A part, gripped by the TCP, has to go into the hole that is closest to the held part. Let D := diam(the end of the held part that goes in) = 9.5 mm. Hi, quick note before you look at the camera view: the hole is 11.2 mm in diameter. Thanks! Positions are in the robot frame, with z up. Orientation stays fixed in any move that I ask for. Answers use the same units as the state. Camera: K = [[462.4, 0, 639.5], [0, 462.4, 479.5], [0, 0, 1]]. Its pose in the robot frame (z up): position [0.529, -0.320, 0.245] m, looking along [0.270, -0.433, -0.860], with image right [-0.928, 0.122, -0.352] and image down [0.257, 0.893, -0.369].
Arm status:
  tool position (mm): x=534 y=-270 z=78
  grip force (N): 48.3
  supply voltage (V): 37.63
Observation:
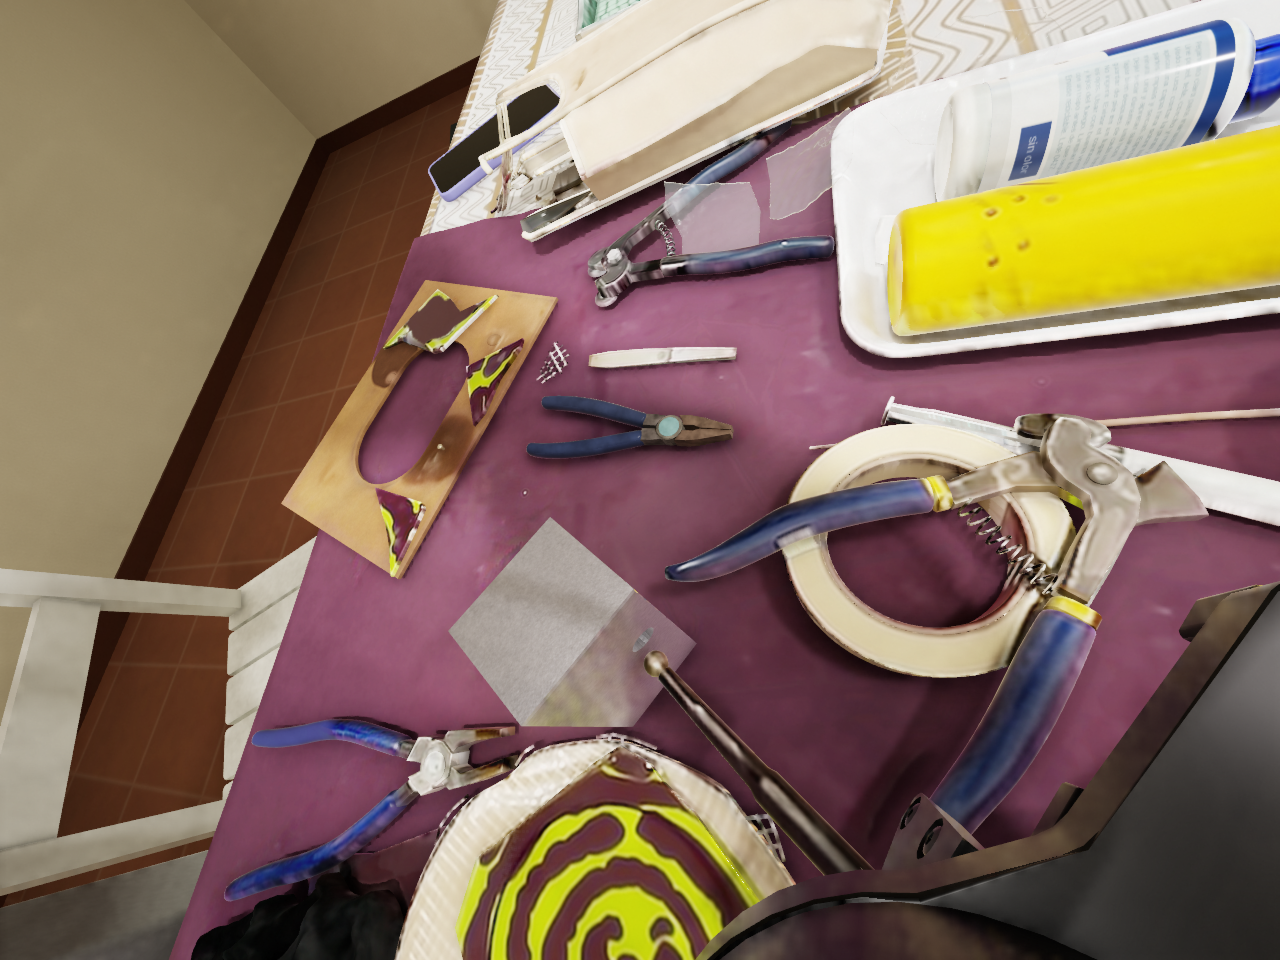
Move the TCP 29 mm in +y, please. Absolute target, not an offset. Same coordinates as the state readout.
x=534 y=-241 z=78

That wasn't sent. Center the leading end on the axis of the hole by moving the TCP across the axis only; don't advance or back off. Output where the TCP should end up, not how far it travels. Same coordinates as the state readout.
x=531 y=-273 z=87

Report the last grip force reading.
48.3 N
